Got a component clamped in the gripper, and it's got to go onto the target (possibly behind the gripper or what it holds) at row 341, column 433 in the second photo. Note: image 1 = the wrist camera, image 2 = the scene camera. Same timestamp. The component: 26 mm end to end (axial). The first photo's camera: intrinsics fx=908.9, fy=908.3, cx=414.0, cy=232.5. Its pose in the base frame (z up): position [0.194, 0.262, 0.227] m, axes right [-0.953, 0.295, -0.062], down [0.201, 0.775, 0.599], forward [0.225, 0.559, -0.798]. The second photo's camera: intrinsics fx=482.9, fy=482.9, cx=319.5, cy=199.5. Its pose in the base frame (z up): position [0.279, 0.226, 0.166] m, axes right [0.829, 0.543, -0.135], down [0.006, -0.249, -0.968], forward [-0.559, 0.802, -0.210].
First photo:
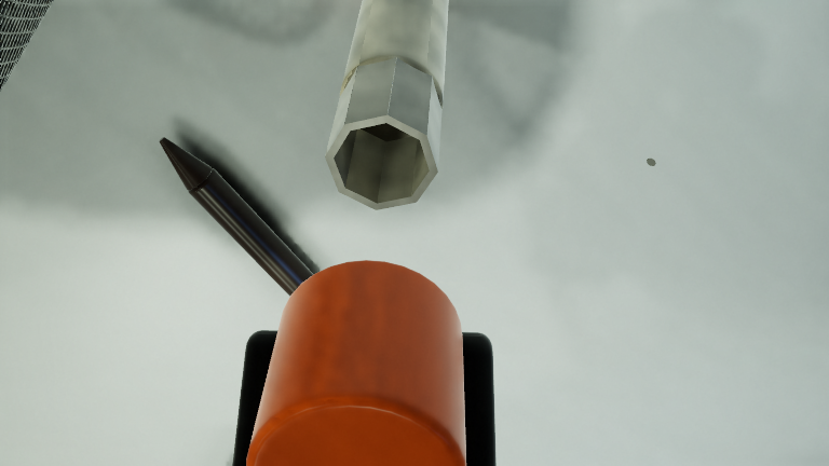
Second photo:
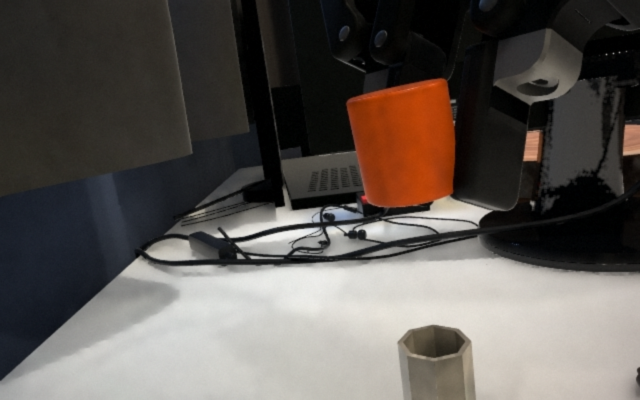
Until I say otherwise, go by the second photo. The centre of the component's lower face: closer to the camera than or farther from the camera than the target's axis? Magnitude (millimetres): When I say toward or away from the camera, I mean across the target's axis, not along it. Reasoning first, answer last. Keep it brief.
The second photo: leading end at [414, 192], target at [433, 341]
The first photo: leading end at [371, 332], target at [382, 164]
Let g be the gap along the axis, d the offset away from the second photo's camera, and s the offset to the right in the second photo
s ≈ -1.3 mm
In the second photo it looks 36.3 mm out along the axis: 0.87 g + 0.49 d = 36.3
In the first photo it looks 2.3 mm across the axis (right is positive): 0.76 d - 0.65 s = 2.3
Solving: g = 40.6 mm, d = 1.9 mm
=> 1.9 mm farther
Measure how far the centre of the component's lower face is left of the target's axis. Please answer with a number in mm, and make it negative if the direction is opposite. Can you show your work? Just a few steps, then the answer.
Leading end at [414, 192], target at [433, 341]
Gap along the axis ≈ 40.7 mm
Pushed straight on, it lands at [428, 338]
Its miss has a component of 5.1 px left
Scale that way ≈ 3.78 px/mm
Offset = 5.1 / 3.78 = 1.3 mm
=> +1.3
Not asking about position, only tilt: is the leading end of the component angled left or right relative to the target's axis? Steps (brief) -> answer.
Leading end at [414, 192]
20 mm back along its center line: [399, 115]
If it were straight, that would be at [406, 113]
The difference has a component of 6.7 px left
At about 4.15 px/mm, that's 6.7 / 4.15 = 1.6 mm
Its tail end leans asin(1.6 / 20) = 5° that way, so its leading end points right
=> Right
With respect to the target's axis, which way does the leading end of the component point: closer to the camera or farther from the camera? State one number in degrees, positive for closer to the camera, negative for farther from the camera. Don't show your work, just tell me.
-2
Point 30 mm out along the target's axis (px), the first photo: [363, 277]
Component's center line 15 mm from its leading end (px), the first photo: [363, 409]
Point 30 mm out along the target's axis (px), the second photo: [423, 234]
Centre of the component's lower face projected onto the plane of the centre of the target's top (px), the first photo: [395, 167]
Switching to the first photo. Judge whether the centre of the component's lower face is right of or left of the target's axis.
Right
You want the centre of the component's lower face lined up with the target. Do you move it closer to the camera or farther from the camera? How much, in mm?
0.2 mm closer
